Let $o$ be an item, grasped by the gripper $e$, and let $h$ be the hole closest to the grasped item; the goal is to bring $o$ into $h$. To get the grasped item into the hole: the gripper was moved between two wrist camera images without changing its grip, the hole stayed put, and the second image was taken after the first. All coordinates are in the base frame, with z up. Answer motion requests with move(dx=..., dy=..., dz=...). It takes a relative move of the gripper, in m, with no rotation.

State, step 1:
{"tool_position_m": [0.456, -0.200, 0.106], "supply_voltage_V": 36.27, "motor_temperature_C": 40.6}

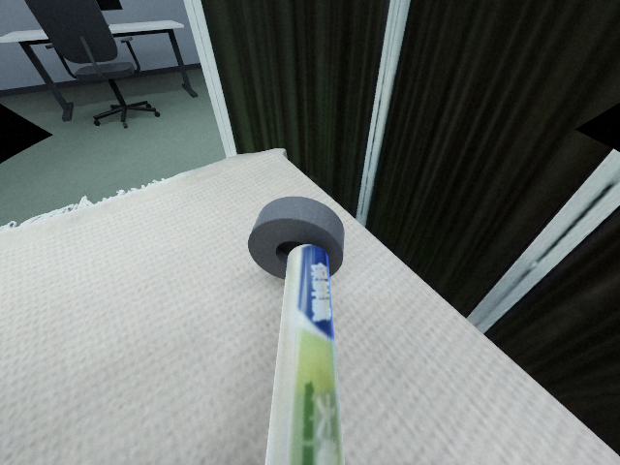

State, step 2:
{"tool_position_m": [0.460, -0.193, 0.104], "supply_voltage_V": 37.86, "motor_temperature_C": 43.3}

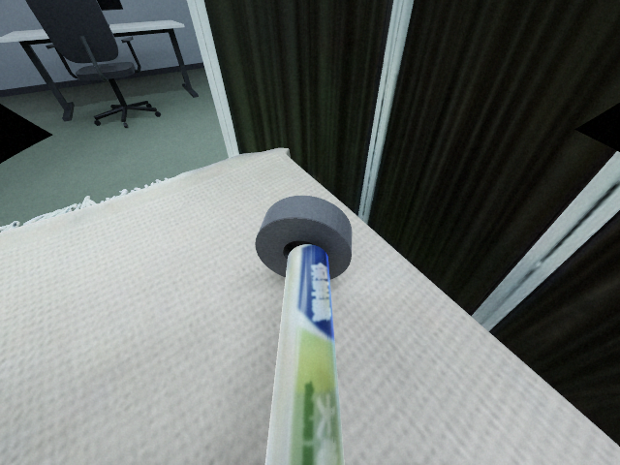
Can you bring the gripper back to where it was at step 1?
move(dx=-0.004, dy=-0.007, dz=0.002)
